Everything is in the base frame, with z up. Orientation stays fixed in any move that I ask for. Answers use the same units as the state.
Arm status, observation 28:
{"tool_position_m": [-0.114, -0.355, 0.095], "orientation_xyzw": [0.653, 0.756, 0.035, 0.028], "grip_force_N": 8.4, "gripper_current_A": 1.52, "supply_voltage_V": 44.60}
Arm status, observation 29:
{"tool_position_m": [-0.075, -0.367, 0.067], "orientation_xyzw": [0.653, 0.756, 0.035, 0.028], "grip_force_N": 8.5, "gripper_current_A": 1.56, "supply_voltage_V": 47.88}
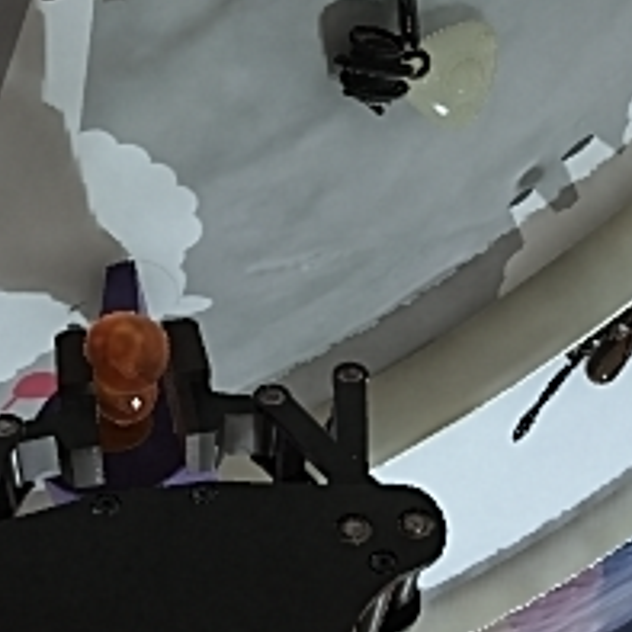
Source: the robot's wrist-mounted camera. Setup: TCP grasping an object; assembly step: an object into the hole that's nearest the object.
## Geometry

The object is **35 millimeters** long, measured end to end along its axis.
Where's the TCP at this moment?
[-0.075, -0.367, 0.067]
